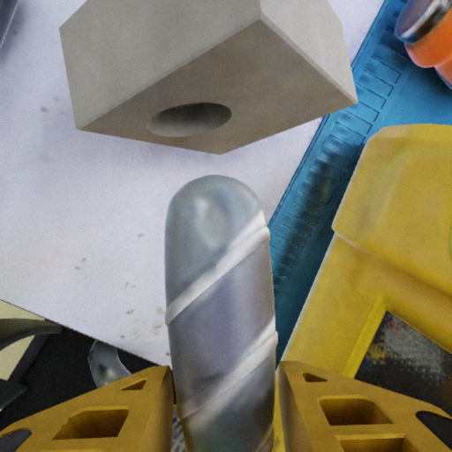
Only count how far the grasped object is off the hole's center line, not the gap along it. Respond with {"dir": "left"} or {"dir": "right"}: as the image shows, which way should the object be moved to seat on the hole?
{"dir": "left"}
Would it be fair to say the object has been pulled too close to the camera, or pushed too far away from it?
pulled
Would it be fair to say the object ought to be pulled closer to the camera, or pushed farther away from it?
pushed
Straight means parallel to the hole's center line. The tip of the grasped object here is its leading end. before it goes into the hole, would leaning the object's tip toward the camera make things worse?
no
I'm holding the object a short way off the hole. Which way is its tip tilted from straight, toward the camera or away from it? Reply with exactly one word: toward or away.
away
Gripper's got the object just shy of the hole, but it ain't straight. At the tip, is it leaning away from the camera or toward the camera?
Away
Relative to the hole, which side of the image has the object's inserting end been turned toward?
Right
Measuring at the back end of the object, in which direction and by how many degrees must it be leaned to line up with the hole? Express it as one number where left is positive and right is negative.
-7°
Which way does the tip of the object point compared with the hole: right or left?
Right
